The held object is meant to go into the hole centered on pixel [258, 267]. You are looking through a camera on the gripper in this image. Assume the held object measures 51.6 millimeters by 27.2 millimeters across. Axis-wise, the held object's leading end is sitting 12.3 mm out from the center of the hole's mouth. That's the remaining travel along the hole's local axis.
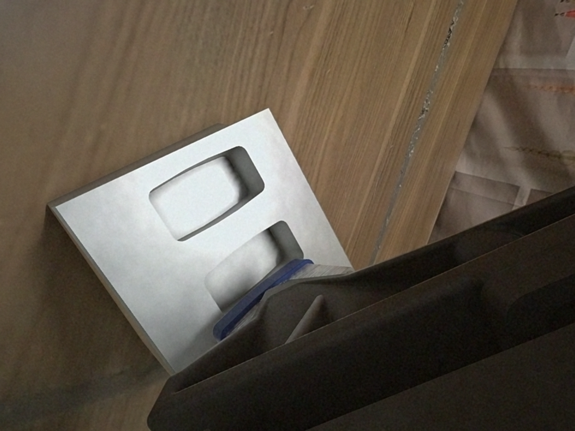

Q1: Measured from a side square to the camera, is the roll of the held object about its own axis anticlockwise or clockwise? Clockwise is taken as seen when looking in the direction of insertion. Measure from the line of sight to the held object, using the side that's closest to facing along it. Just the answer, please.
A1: Clockwise
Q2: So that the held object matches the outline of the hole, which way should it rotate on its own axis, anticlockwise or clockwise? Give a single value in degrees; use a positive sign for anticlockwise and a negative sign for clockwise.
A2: 0
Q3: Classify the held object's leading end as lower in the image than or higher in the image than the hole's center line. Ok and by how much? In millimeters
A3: 18.4 mm lower
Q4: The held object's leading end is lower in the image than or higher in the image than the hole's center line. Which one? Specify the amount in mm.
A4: 18.4 mm lower
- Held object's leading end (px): [269, 310]
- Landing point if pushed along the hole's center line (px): [256, 306]
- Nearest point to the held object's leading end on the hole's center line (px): [270, 268]
